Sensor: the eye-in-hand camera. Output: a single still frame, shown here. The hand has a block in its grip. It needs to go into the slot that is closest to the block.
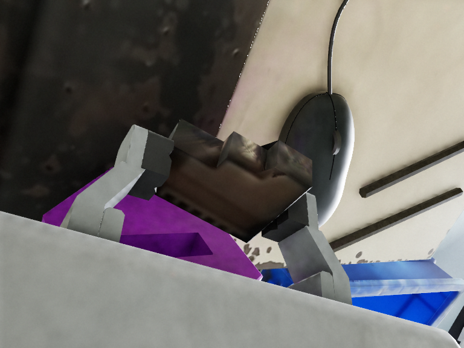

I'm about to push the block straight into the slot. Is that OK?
No. Tilt the block's tail end 14° to the left and 18° further from the camera, pivoting on its leading end. Twist it 31° anticlockwise, as seen from its tail end. Move the block 11 mm to the left and 5 mm further from the camera. Then slide it straight in.
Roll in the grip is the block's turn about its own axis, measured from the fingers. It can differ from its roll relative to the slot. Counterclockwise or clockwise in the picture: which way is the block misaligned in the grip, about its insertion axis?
clockwise
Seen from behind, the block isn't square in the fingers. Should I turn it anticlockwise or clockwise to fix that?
anticlockwise
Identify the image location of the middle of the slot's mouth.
(157, 245)
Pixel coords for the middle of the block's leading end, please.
(199, 203)
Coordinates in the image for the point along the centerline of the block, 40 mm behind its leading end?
(254, 139)
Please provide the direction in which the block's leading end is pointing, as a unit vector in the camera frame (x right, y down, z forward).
[-0.52, 0.60, 0.61]
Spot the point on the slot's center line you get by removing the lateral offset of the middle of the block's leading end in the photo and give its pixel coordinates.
(175, 189)
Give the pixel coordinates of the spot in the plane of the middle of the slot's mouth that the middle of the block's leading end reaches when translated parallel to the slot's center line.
(179, 259)
